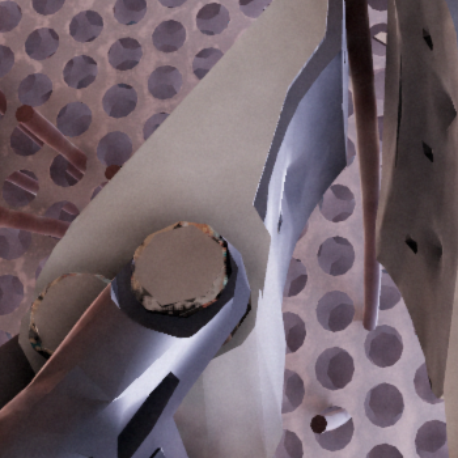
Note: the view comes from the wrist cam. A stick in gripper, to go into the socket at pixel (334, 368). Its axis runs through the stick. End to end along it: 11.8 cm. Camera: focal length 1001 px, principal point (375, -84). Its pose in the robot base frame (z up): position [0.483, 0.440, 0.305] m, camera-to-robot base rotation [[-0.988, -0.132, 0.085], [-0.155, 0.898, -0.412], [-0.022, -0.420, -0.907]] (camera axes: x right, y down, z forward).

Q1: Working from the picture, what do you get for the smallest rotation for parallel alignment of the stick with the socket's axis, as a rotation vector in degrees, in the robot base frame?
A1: [-16, -2, 0]

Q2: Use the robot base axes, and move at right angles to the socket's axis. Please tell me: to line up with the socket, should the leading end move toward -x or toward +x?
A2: +x

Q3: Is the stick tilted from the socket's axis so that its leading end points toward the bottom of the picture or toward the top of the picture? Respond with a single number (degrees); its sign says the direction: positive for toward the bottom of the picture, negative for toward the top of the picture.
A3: 16

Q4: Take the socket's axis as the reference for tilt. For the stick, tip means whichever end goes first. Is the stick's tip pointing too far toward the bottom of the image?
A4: Yes

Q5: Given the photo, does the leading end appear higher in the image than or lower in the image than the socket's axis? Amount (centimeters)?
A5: 0.8 cm higher

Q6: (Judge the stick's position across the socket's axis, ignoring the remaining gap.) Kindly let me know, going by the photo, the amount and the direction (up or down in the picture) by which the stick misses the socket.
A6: Up, 8 mm

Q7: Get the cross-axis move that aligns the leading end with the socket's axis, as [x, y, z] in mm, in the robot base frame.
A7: [5.9, 9.2, 0.0]

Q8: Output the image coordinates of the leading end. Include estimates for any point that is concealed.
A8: (369, 324)

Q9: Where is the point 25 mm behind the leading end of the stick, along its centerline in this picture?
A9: (367, 277)

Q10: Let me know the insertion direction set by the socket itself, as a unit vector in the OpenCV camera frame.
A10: [0.02, 0.42, 0.91]

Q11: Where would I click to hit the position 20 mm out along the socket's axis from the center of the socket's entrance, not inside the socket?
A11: (328, 367)

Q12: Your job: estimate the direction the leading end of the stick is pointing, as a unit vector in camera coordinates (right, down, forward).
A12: [0.01, 0.65, 0.76]

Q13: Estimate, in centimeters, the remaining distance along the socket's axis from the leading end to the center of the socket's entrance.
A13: Hard to tell when looking along the axis: roughly 0 to 1.2 cm. A side view would settle it.

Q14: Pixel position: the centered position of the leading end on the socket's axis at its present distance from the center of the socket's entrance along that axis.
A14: (333, 368)

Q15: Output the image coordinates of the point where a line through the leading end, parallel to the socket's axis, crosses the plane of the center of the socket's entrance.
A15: (370, 324)
